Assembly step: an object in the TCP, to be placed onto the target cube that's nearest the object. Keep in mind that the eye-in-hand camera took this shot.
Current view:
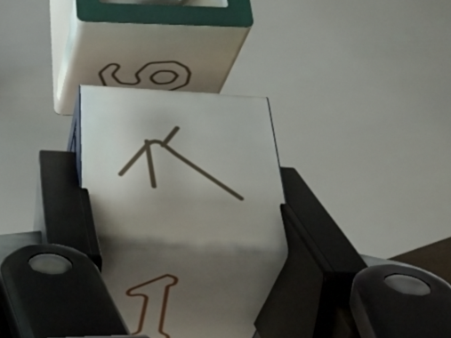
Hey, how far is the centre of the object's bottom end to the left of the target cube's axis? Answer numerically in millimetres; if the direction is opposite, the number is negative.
-0.2

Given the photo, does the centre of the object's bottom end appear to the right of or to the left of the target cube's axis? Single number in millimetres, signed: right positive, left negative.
+0.2

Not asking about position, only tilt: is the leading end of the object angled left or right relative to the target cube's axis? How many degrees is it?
0 degrees

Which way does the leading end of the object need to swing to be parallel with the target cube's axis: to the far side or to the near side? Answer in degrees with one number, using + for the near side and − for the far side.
+11

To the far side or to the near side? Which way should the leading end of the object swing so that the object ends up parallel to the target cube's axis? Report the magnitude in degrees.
11 degrees to the near side

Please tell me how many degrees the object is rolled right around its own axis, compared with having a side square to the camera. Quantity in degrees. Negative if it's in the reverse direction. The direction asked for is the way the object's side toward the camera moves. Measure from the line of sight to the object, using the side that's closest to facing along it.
+14

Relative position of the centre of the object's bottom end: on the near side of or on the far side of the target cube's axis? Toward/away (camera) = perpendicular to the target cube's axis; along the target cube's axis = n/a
far side

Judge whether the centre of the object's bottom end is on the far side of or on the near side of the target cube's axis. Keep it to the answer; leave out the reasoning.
far side

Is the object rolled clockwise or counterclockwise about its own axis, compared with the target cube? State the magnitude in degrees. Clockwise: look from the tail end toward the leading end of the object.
1 degree counterclockwise

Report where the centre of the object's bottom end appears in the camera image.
(156, 146)

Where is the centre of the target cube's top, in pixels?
(148, 74)

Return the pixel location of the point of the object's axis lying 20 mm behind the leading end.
(166, 245)

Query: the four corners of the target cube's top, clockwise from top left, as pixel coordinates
(76, 21), (256, 28), (209, 120), (54, 115)

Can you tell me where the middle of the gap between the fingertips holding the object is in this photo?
(156, 216)

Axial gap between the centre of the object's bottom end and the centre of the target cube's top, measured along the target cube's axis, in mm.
13.6 mm

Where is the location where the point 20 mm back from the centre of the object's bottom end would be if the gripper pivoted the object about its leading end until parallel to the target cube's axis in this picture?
(168, 256)

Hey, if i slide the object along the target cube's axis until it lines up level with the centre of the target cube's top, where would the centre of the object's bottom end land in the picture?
(149, 79)
